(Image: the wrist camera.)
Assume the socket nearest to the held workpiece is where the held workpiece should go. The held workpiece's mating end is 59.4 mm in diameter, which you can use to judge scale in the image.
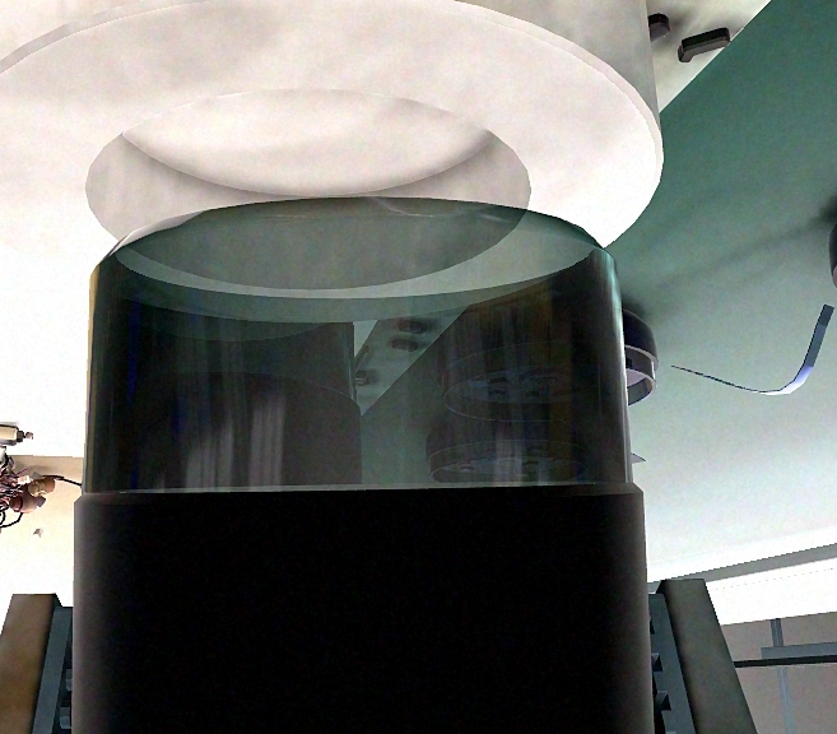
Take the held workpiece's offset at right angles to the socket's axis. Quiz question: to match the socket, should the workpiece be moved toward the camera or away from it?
Away from it
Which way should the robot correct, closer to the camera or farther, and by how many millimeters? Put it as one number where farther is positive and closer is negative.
+24 mm
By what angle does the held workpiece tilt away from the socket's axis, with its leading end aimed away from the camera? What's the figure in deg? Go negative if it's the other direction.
-12
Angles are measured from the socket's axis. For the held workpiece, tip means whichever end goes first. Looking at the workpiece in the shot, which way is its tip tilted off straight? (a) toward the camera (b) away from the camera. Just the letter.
a
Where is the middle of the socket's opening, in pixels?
(310, 208)
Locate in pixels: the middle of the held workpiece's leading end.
(355, 258)
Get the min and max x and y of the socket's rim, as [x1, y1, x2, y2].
[87, 88, 531, 289]
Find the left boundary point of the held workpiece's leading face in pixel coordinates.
(107, 261)
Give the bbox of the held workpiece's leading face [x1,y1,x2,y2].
[101, 193, 605, 299]
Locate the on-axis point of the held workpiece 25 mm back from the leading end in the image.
(359, 477)
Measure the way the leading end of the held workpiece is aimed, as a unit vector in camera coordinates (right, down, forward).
[-0.02, -0.99, 0.10]
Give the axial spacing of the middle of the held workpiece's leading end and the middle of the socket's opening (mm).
18
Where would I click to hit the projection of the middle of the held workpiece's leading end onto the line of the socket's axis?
(311, 330)
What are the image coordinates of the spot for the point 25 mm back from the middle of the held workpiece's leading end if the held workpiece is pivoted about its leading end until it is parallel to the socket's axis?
(359, 472)
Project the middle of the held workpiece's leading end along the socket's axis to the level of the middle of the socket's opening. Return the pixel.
(352, 118)
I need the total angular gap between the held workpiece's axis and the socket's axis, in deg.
12
